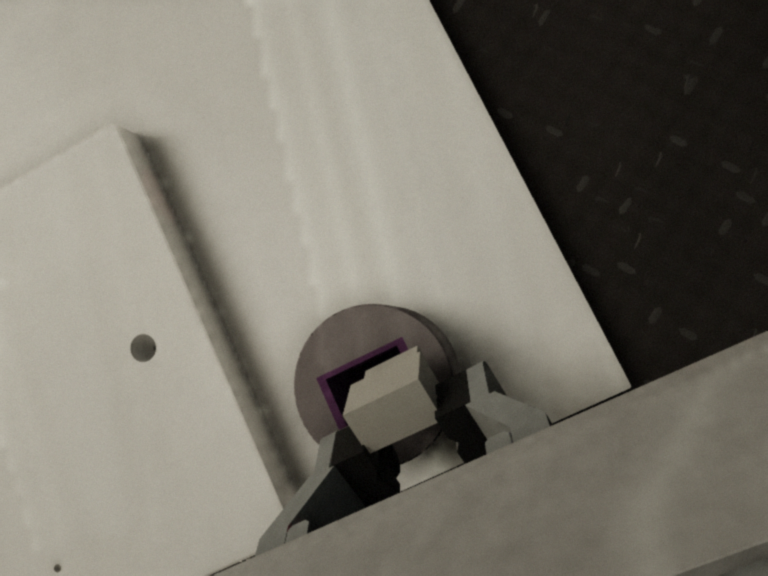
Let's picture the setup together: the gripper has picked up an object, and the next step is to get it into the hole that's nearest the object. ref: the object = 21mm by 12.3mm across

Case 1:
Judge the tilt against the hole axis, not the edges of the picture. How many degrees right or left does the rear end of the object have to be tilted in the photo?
6° left.
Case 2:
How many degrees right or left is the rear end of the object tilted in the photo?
6° right.
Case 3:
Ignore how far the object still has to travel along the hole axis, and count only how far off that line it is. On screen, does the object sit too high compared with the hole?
Yes
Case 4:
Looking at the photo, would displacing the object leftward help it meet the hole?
Yes
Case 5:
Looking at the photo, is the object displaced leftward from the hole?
No
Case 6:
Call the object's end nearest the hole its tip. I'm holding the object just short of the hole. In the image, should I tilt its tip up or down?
Down
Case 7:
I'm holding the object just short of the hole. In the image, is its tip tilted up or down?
Up
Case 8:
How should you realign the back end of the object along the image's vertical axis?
Tilt it up
